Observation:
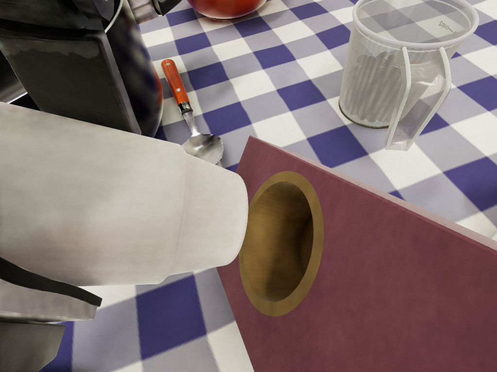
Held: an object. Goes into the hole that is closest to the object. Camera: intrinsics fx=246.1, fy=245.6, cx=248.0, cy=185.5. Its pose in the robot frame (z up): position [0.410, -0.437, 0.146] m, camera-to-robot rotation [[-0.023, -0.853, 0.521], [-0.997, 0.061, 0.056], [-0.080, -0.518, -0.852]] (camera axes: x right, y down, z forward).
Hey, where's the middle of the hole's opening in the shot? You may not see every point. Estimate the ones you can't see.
(271, 237)
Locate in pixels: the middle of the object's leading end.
(234, 218)
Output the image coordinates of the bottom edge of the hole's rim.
(261, 298)
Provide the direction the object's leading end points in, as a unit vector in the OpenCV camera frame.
[0.92, 0.15, 0.36]
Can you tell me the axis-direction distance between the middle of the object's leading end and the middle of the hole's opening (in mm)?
16
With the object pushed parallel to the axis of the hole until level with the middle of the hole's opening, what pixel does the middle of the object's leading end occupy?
(275, 227)
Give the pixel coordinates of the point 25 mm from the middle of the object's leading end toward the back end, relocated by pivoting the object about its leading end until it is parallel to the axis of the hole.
(154, 201)
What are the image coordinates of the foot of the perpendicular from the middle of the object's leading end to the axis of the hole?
(230, 230)
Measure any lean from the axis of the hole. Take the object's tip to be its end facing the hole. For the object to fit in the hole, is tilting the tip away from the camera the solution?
Yes
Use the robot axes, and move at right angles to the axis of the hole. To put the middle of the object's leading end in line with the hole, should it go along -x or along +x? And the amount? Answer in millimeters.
3 mm -x
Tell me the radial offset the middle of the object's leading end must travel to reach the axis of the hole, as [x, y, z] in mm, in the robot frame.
[-3.0, 1.6, -2.3]
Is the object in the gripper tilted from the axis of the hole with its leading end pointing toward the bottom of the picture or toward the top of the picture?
Up
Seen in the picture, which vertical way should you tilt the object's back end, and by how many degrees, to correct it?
Up, 5.3°
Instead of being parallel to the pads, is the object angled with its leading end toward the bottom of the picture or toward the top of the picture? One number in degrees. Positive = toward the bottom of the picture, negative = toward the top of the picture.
-2.0
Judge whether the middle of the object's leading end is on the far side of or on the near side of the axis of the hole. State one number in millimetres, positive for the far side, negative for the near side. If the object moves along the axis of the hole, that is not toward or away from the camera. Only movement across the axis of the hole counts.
-1
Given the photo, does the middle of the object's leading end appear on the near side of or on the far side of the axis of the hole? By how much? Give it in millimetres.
1 mm to the near side
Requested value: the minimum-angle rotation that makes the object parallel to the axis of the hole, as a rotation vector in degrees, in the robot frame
[8, 1, -2]
